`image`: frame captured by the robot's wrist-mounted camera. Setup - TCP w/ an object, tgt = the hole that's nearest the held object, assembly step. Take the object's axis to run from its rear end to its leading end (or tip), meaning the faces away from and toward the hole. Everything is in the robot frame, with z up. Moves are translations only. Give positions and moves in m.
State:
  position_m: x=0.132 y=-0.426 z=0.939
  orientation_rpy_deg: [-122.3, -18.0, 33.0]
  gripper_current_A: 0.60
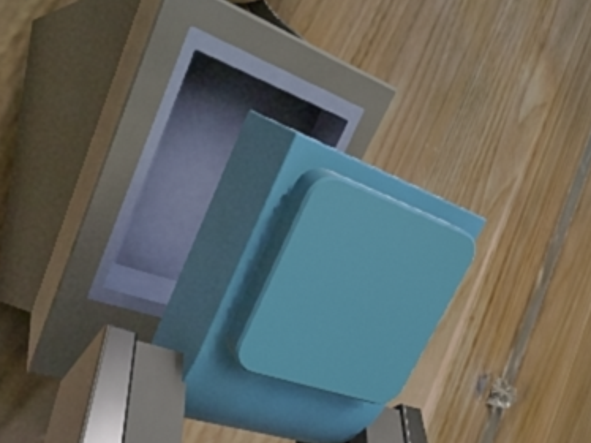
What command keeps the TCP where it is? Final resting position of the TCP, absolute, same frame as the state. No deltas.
x=0.132 y=-0.426 z=0.939
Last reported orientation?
[-122.3, -18.0, 33.0]
